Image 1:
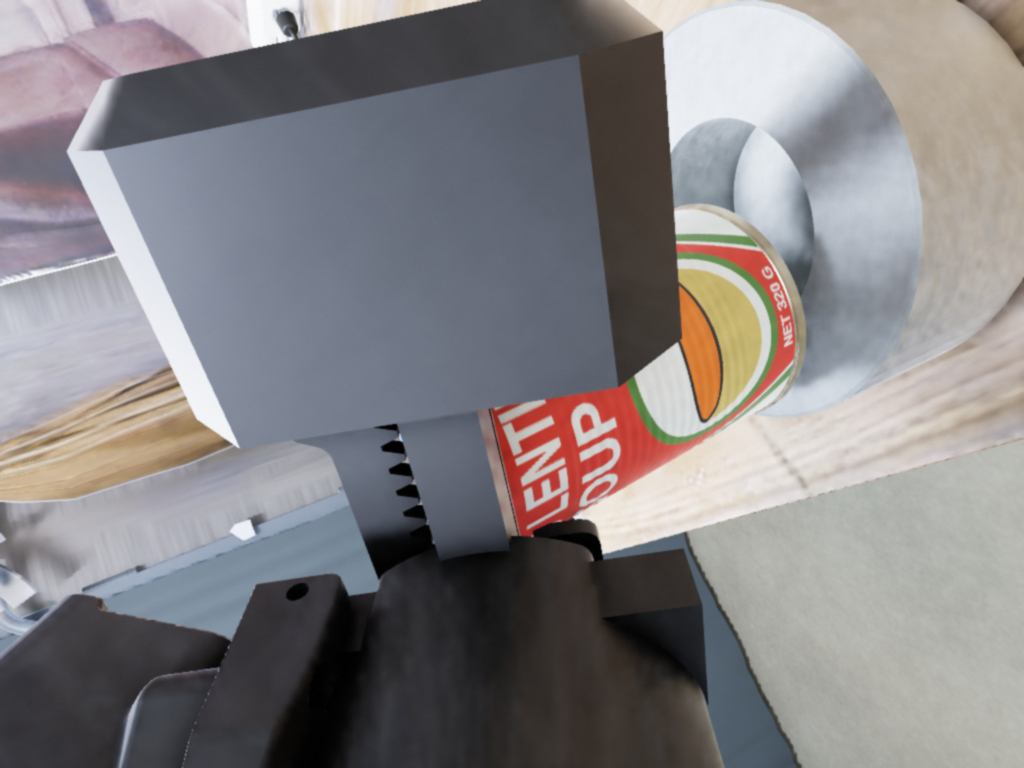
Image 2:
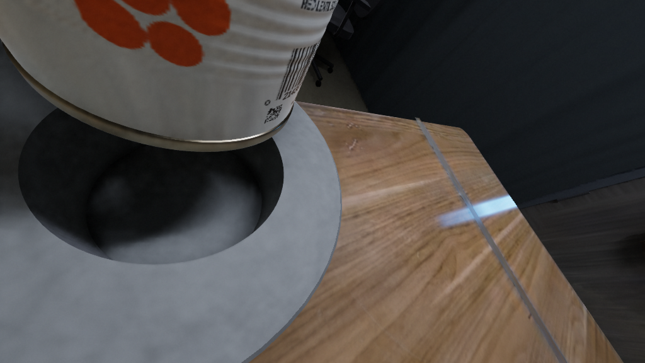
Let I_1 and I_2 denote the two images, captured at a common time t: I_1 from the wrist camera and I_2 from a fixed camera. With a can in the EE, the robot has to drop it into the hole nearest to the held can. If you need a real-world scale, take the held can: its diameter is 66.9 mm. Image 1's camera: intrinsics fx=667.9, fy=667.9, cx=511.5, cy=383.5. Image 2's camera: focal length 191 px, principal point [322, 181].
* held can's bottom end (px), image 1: [712, 311]
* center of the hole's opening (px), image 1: [725, 230]
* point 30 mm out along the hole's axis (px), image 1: [650, 253]
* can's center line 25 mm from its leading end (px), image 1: [651, 340]
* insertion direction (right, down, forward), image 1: [0.87, -0.32, 0.37]
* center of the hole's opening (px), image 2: [189, 157]
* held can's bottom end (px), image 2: [193, 69]
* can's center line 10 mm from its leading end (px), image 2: [191, 37]
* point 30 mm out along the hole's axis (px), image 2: [185, 87]
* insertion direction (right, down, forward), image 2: [-0.50, 0.44, 0.75]
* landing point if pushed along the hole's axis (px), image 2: [193, 107]
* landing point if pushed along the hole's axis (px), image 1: [753, 296]

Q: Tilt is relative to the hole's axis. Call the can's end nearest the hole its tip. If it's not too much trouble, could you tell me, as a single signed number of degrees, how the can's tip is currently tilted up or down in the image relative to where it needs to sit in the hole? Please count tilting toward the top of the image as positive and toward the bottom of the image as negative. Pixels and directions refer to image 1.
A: +4°

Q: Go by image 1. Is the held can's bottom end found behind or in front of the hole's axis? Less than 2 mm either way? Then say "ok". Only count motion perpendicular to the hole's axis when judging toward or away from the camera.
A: in front

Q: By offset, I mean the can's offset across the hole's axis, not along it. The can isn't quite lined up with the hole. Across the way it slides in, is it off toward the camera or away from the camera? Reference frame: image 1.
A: toward

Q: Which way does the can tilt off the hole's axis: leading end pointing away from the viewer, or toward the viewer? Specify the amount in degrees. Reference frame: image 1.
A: away, 2 deg

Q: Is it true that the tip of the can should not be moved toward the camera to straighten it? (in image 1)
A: No

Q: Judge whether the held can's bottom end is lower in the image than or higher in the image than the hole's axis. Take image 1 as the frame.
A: lower

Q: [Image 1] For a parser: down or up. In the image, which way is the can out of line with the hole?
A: down
